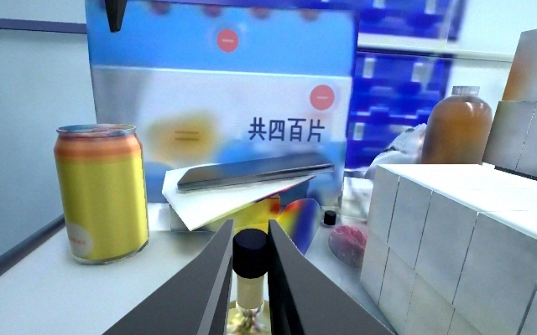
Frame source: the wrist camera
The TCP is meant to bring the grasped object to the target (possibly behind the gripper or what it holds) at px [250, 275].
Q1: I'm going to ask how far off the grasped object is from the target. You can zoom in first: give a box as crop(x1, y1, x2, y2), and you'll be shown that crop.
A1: crop(190, 210, 290, 310)
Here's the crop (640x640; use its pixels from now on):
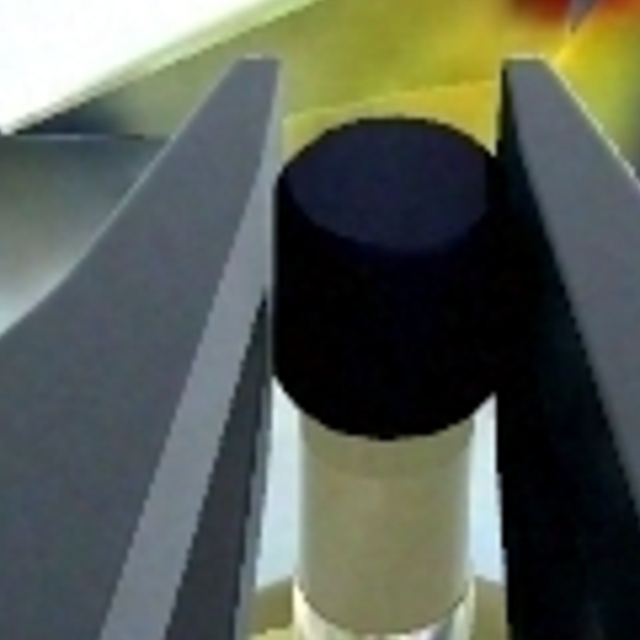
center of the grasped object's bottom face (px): (390, 359)
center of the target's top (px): (387, 420)
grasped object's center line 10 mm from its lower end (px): (393, 230)
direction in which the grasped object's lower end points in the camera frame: [-0.05, 0.93, 0.36]
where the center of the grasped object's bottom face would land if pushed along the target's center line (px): (388, 428)
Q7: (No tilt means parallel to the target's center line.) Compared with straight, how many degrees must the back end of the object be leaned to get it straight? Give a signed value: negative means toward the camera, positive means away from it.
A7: +6°
